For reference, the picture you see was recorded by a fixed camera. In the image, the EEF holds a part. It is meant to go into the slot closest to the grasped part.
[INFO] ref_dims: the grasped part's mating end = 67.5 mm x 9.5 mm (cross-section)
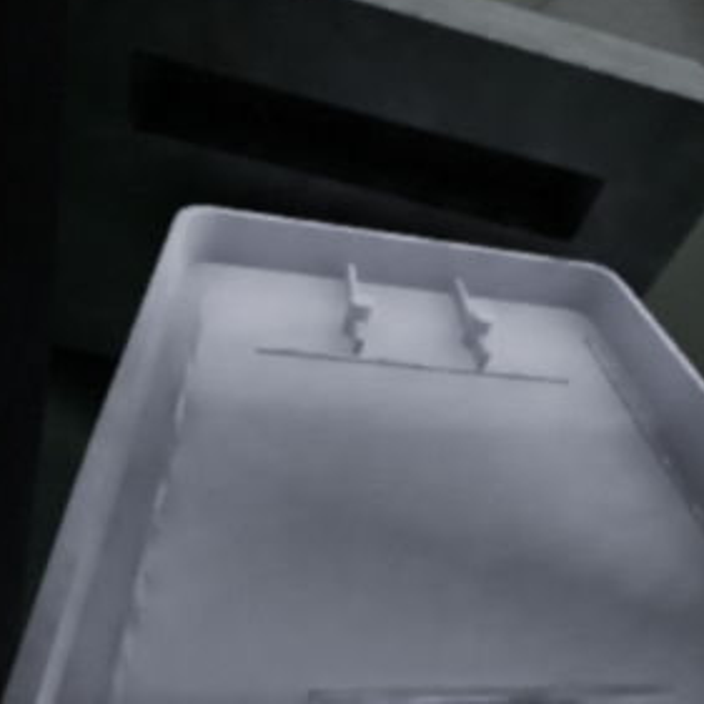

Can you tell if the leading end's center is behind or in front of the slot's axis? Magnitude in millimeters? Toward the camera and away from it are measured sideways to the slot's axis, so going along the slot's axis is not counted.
Behind, 15.5 mm

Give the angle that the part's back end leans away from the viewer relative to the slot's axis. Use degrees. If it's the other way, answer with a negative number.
-3

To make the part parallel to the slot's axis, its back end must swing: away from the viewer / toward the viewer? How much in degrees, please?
Away, 3°
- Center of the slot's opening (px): [368, 153]

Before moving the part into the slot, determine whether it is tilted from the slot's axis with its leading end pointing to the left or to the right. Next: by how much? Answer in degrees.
Left, 9°

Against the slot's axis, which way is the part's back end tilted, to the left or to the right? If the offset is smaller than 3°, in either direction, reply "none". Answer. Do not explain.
Right
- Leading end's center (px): [405, 260]
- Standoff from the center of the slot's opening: 5.0 mm
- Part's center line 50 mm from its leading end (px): [502, 610]
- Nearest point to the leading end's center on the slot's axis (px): [366, 169]

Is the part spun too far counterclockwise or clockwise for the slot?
Counterclockwise

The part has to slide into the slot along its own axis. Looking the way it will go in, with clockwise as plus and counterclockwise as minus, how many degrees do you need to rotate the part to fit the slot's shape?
+2°
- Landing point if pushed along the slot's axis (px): [405, 241]
